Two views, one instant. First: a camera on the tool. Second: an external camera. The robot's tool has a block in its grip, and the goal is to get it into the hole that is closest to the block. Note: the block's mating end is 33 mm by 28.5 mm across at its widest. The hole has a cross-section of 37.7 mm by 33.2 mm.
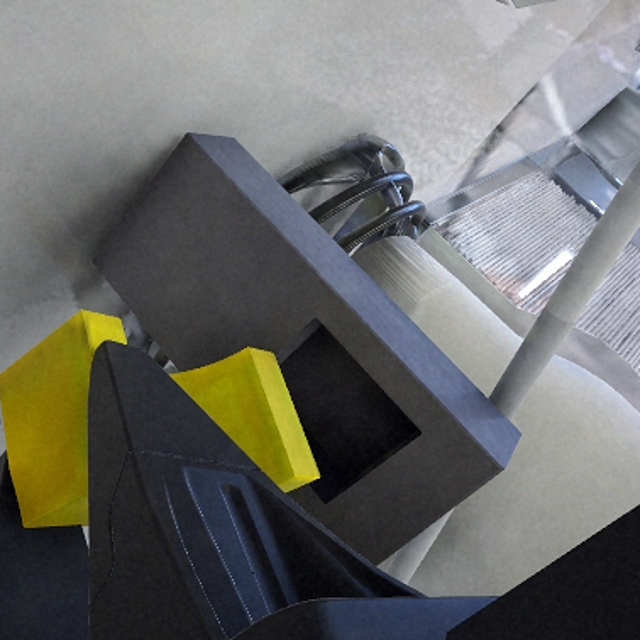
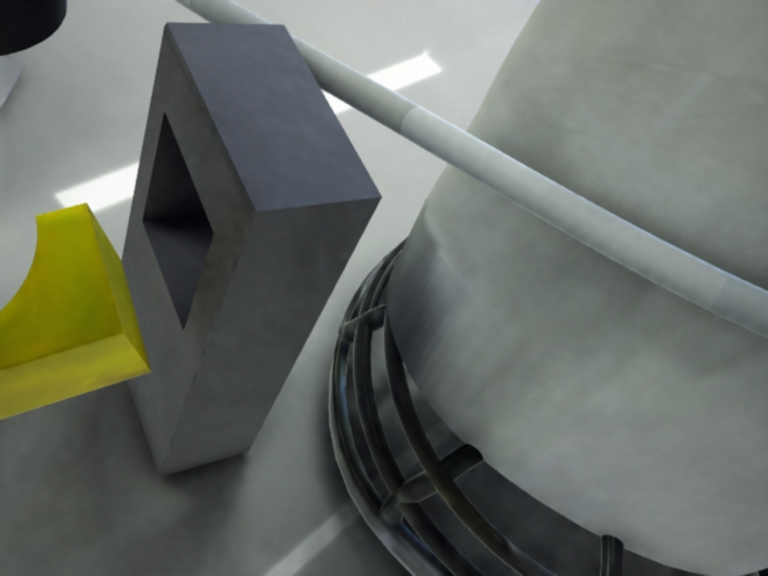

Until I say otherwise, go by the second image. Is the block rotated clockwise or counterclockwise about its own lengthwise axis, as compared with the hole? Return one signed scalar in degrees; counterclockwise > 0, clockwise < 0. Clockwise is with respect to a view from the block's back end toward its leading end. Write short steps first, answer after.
Across its leading end, its midline runs from [106, 234] to [139, 353]
Matched to the hole, that would run from [109, 240] to [136, 348]
So it's rolled about 11° clockwise
=> -11
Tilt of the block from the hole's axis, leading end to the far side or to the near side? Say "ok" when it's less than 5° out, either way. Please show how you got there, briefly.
If it were straight, the block would be seen about 76° from end-on
It's seen about 96° from end-on
Its back end leans 96 - 76 = 20° to the far side, so its leading end points to the near side
=> Near side
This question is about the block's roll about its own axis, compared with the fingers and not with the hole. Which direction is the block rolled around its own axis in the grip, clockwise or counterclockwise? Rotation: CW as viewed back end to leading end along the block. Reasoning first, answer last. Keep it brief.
Across its leading end, its midline runs from [106, 234] to [139, 353]
Square in the fingers, that would run from [109, 240] to [136, 348]
So it's rolled about 10° clockwise
=> Clockwise
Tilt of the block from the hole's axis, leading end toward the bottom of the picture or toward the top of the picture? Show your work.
Leading end at [122, 292]
20 mm back along its center line: [26, 320]
If it were straight, that would be at [22, 308]
The difference has a component of 13.8 px toward the bottom of the picture
At about 4.87 px/mm, that's 13.8 / 4.87 = 2.8 mm
Its back end leans asin(2.8 / 20) = 8° that way, so its leading end points toward the top of the picture
=> Up
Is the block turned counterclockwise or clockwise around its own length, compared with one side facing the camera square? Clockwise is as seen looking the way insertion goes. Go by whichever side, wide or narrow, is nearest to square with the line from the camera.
Counterclockwise
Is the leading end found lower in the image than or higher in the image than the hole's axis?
Lower
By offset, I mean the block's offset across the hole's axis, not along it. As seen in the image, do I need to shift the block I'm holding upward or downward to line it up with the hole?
upward
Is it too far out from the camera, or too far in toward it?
Too far in toward the camera, 1.7 mm.
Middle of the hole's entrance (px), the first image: [321, 412]
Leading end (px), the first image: [252, 435]
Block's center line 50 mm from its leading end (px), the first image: [97, 422]
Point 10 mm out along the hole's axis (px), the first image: [306, 423]
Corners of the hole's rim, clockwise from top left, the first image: [313, 313], [421, 432], [329, 510], [235, 394]
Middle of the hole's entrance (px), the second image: [174, 225]
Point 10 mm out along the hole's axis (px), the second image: [129, 230]
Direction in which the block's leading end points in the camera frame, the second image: [0.94, -0.29, 0.20]
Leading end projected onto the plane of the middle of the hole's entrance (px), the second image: [185, 282]
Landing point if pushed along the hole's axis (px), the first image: [277, 419]
